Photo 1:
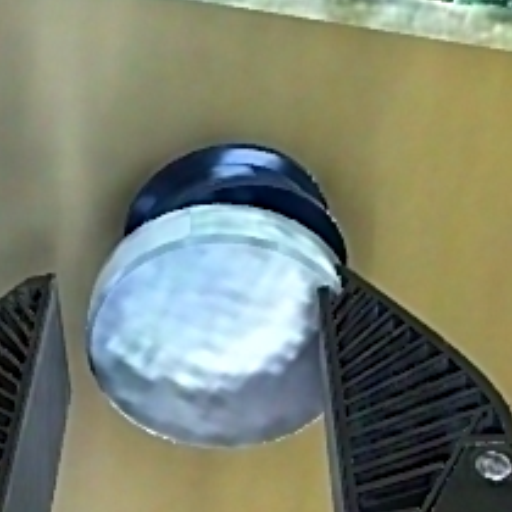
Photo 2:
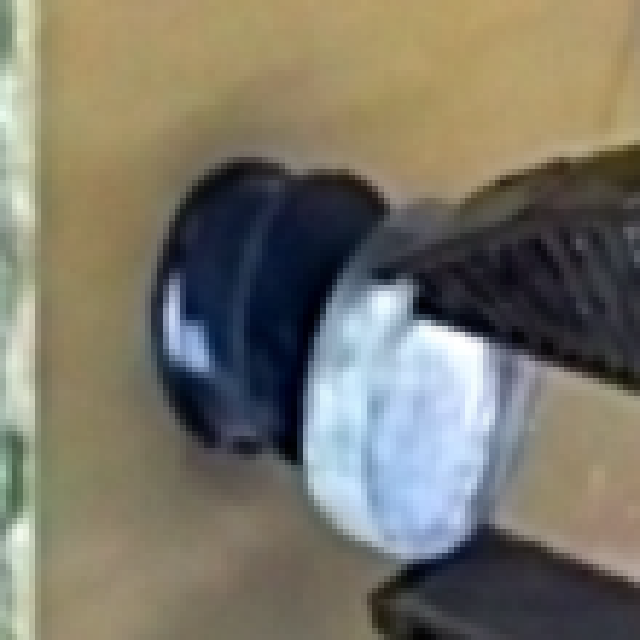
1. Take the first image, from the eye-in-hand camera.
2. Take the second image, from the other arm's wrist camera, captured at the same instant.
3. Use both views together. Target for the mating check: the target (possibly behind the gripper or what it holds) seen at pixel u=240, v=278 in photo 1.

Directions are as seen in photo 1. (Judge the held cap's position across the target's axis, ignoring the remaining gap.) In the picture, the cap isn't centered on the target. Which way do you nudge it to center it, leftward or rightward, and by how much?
Rightward, 4.9 mm
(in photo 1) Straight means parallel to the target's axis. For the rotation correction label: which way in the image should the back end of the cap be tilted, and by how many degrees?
Right, 9.3°
